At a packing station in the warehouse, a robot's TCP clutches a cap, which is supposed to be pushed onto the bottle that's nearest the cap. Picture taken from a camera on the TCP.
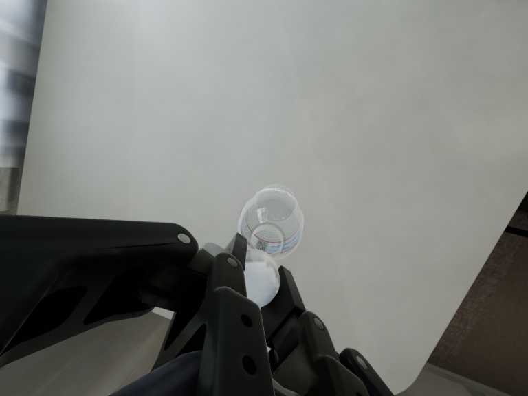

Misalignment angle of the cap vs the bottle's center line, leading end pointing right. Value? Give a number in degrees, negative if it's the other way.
-9
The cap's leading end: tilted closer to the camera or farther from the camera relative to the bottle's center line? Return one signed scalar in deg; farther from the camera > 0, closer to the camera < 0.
+3
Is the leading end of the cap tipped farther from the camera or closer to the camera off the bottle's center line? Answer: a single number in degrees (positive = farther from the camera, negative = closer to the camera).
+3
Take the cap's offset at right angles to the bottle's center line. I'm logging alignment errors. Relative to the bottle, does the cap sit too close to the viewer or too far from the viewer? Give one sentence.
It sits too far from the viewer.
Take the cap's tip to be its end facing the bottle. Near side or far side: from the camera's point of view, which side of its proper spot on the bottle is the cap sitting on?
Far side
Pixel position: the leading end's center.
(252, 273)
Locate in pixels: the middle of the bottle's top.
(265, 245)
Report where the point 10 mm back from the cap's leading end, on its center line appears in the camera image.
(252, 283)
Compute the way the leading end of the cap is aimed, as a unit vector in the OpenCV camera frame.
[-0.06, -0.14, 0.99]
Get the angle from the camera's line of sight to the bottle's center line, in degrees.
22
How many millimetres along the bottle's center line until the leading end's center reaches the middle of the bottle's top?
30 mm
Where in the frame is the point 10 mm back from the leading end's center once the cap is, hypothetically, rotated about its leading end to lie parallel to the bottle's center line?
(249, 283)
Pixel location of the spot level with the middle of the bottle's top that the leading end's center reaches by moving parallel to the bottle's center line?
(259, 251)
